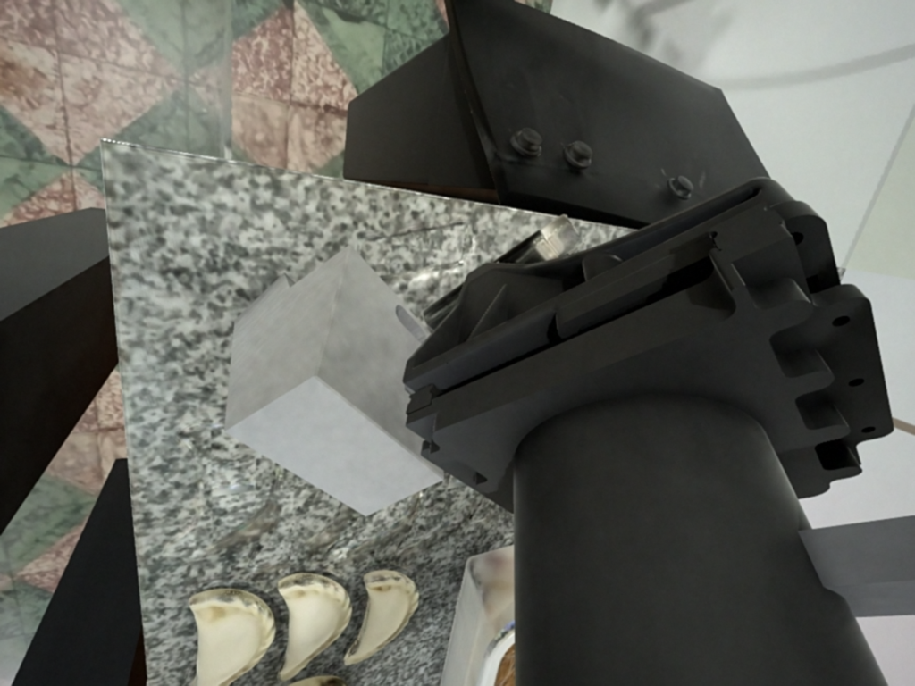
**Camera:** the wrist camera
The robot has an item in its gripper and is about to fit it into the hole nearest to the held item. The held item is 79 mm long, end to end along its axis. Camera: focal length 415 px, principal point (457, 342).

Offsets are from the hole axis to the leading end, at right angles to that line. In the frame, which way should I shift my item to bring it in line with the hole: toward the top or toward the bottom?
top
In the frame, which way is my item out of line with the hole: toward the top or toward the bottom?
bottom
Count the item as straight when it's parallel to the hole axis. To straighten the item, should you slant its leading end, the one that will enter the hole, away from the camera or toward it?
toward
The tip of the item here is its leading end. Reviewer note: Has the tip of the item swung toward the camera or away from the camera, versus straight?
The tip has swung 6° away from the camera.
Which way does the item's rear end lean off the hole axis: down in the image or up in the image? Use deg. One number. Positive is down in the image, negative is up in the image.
-3
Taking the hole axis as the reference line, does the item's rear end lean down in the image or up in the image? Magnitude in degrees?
up, 3 deg
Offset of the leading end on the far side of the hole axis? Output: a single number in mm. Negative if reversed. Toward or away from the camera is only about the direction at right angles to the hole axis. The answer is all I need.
-6.4
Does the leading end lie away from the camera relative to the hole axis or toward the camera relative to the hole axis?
toward
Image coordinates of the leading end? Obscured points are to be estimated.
(437, 328)
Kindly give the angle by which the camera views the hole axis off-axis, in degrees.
70 deg
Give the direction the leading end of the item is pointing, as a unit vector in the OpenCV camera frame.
[-0.78, 0.49, 0.38]
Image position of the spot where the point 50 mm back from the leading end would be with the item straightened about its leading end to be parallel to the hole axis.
(525, 275)
